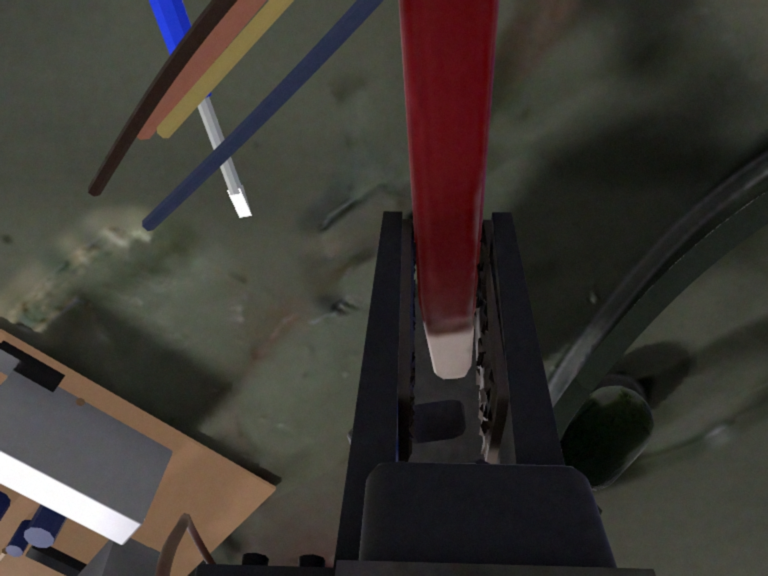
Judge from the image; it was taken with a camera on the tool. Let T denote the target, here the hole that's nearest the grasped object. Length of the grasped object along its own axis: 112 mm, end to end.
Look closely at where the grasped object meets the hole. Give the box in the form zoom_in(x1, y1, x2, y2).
zoom_in(360, 180, 690, 510)
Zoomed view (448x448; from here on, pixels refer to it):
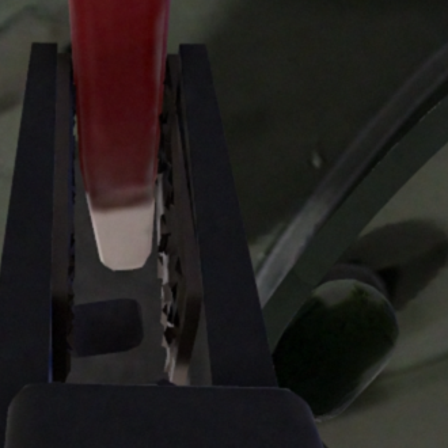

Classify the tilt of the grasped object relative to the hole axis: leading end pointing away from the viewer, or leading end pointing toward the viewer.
Away

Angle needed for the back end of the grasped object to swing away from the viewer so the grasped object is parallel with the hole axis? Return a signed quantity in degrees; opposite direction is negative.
3

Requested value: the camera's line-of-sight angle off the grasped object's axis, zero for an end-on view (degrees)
51

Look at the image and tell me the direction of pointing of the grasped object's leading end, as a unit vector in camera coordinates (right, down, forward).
[0.07, 0.84, 0.53]

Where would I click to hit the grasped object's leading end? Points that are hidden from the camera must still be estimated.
[123, 252]

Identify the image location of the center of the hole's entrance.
[101, 327]

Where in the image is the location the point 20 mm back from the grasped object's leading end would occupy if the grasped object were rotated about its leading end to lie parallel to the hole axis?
[102, 159]

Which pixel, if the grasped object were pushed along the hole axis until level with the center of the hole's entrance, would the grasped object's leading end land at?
[138, 325]

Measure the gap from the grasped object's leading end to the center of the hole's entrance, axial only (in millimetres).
17.2

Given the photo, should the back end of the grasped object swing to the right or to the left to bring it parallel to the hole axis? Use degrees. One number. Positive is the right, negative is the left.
-9

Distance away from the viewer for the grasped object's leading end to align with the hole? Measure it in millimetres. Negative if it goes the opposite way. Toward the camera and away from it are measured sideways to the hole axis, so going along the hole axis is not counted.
1.8
